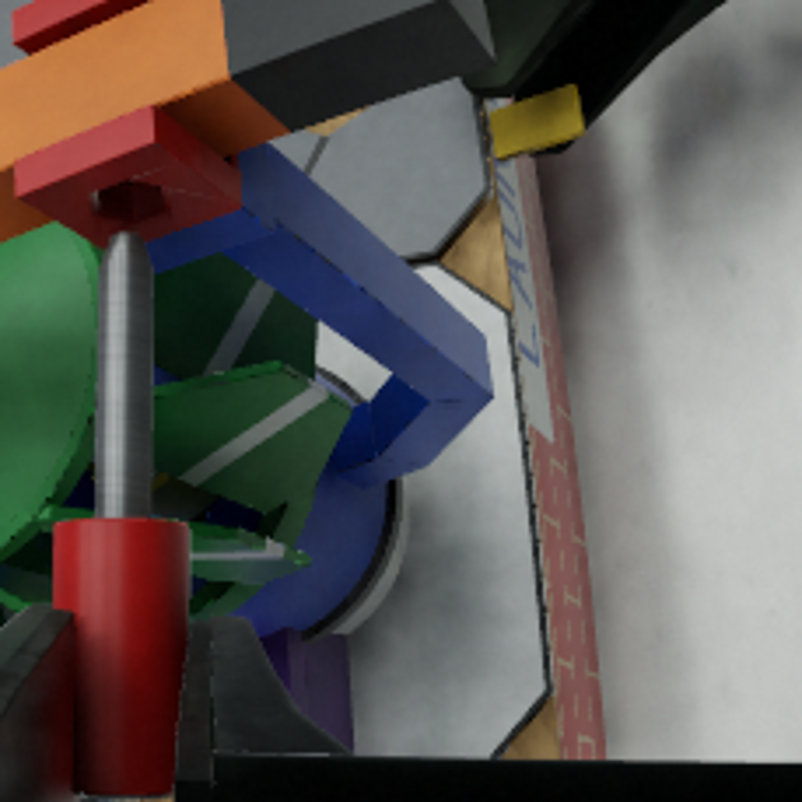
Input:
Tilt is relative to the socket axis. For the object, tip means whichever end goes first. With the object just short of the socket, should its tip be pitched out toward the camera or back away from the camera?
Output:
Back away from the camera
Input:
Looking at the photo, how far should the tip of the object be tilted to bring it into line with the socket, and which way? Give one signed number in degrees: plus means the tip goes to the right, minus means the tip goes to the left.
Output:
-4°
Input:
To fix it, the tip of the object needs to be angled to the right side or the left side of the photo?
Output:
It needs to be angled to the left side.
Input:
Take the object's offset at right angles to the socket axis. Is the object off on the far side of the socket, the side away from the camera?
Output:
Yes
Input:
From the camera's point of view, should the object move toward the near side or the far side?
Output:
Toward the near side.
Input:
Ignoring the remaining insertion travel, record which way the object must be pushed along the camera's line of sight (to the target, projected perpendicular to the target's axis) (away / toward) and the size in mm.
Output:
Toward, 2.2 mm
